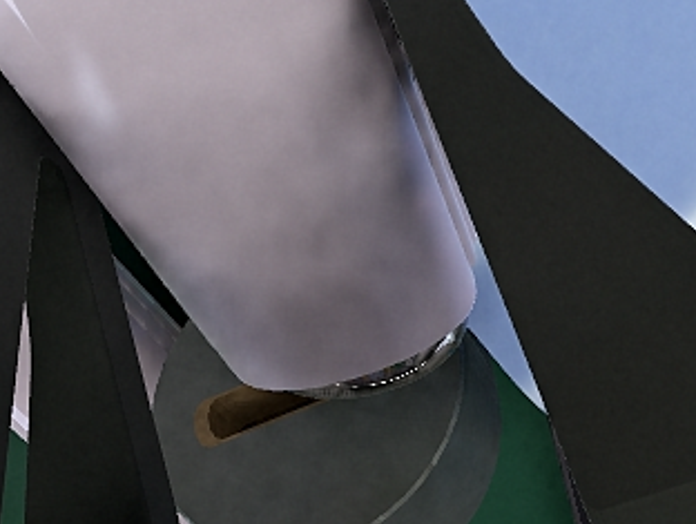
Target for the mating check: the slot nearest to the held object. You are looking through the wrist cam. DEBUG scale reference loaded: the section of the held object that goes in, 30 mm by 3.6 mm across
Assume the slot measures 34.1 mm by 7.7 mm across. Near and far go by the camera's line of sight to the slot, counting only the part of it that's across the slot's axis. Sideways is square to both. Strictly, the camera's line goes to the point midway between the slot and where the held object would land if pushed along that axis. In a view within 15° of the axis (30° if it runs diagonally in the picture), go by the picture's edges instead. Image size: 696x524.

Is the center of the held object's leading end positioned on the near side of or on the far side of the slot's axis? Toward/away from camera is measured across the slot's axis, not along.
near side
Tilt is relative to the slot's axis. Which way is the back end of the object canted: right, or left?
It's canted right.
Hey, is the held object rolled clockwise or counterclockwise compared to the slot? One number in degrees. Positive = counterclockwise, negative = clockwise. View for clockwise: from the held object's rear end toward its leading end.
-1.4
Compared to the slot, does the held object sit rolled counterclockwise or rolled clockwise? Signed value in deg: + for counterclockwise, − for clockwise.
-1.4
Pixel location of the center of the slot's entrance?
(302, 385)
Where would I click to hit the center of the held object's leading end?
(391, 383)
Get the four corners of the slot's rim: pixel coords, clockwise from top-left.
(205, 402), (390, 328), (401, 368), (212, 443)
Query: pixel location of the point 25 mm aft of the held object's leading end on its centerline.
(346, 305)
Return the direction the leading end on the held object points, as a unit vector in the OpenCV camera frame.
[0.21, 0.59, 0.78]
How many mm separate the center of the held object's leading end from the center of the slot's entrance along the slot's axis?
9 mm
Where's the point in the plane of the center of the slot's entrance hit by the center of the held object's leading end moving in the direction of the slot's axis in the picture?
(409, 406)
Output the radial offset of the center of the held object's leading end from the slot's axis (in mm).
20 mm
